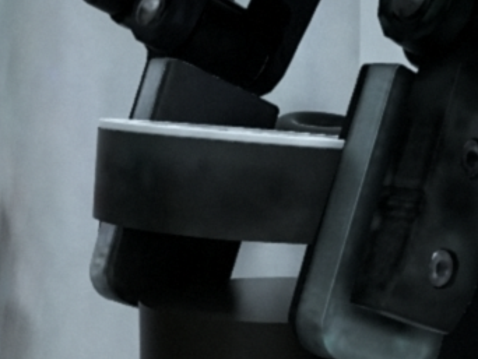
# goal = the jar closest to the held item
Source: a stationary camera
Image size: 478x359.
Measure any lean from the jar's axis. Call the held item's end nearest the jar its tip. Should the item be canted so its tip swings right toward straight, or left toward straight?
Right
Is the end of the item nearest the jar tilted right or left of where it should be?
left
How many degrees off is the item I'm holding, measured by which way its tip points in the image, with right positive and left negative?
-4°
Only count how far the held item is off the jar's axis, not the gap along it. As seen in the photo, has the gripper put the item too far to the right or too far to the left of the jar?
It has put it too far to the left.
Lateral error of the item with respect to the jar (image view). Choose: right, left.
Left
